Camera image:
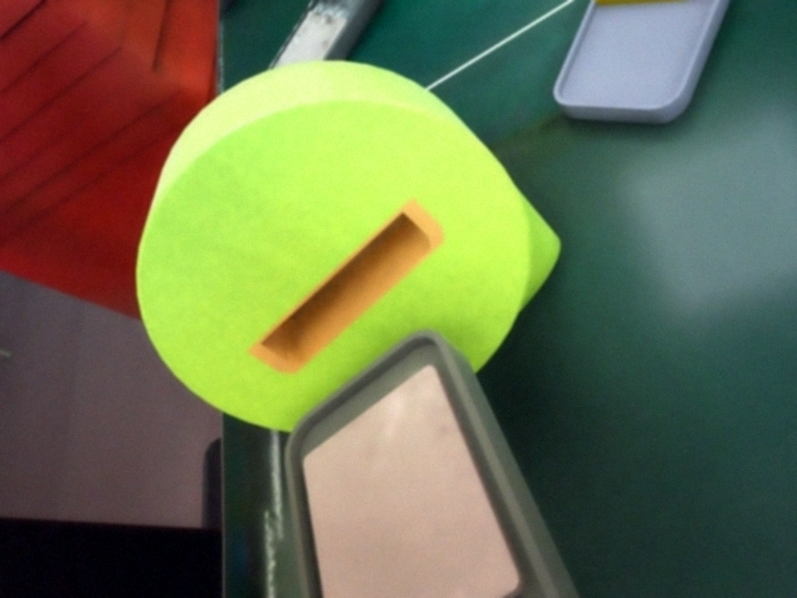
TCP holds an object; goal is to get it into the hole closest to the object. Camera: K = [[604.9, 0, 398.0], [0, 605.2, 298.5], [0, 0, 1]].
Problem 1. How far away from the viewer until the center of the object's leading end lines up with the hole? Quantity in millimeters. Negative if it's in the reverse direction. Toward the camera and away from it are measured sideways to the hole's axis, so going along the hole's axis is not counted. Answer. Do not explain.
-15.2
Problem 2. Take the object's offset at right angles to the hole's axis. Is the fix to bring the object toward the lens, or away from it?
Toward the lens, 15.2 mm.
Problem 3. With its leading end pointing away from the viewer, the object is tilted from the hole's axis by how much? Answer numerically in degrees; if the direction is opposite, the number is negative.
-7
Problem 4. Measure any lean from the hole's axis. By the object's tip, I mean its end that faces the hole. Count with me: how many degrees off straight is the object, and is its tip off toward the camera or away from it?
7 degrees, toward the camera.
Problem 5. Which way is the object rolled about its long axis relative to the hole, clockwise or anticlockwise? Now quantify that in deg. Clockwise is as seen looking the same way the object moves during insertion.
Clockwise, 2 deg
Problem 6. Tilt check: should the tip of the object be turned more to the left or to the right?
right
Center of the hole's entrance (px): (346, 294)
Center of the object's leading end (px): (368, 385)
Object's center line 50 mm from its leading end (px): (425, 583)
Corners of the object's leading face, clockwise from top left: (293, 423), (419, 325), (446, 347), (323, 438)
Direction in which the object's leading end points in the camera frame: [-0.24, -0.63, 0.74]
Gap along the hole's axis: 18.6 mm
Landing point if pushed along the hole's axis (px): (357, 340)
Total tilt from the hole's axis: 7 deg
